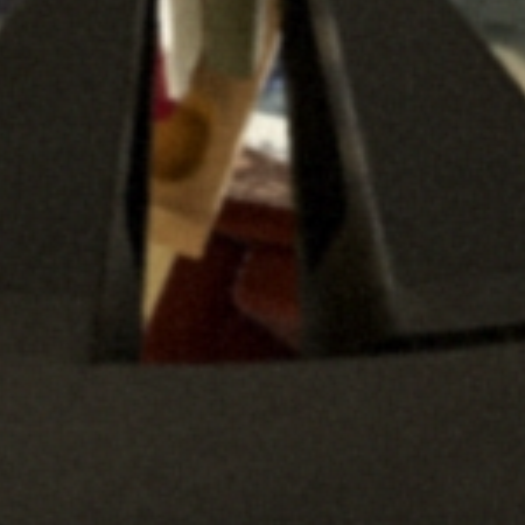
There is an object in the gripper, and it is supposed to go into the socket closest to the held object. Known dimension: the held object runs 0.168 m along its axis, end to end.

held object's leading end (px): [152, 92]
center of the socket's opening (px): [167, 132]
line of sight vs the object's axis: 34 degrees
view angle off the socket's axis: 18 degrees
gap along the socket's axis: 24.3 mm
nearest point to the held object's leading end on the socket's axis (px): [169, 91]
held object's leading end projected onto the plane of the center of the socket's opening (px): [152, 134]

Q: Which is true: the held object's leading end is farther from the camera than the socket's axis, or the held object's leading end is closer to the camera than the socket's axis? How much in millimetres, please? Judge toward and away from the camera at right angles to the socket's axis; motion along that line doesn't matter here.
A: closer, 0.4 mm

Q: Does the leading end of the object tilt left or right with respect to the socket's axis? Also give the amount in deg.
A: Hard to tell from this view: probably between 30 degrees left and 8 degrees right. A closer look or another angle would help.

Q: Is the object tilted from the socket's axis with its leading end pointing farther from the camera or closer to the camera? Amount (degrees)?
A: Hard to tell from this view: probably between 39 degrees closer and 1 degree closer. A closer look or another angle would help.
